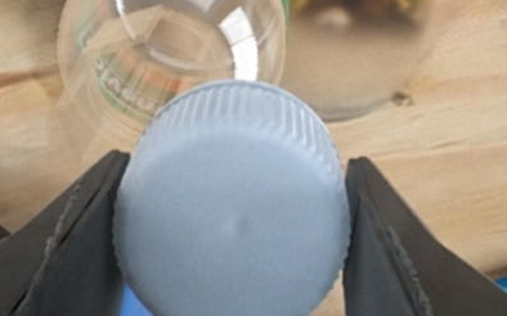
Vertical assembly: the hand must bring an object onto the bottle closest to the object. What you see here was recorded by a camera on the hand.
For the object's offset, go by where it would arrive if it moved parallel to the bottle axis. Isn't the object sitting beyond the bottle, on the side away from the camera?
Yes
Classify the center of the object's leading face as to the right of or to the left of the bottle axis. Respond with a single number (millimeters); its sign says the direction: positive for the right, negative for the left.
17.2
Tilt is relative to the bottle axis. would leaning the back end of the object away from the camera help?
yes
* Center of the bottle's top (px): (138, 115)
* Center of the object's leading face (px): (236, 180)
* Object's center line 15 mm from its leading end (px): (232, 214)
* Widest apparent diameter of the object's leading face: 210 px
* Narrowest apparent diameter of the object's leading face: 200 px
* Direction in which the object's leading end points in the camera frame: [-0.01, -0.16, 0.99]
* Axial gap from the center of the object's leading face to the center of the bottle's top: 6.8 mm
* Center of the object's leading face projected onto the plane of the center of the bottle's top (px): (238, 163)
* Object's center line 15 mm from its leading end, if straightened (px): (230, 223)
